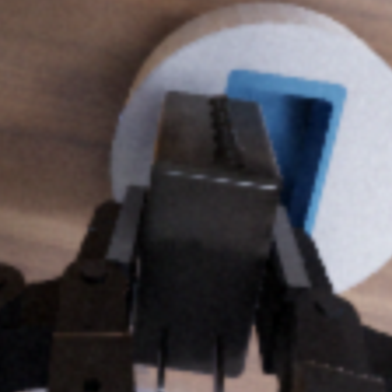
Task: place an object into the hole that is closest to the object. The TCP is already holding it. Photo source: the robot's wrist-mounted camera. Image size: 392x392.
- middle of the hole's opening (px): (267, 177)
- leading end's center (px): (200, 176)
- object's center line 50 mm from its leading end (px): (200, 295)
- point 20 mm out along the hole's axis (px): (275, 214)
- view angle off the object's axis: 31°
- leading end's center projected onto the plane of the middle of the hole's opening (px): (200, 169)
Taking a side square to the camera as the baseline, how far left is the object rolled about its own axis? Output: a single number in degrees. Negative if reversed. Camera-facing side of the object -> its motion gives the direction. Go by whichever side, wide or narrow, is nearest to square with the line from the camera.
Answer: -8
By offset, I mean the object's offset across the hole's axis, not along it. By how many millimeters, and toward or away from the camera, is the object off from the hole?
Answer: 4.8 mm toward the camera.
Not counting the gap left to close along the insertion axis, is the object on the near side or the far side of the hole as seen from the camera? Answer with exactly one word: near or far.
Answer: near
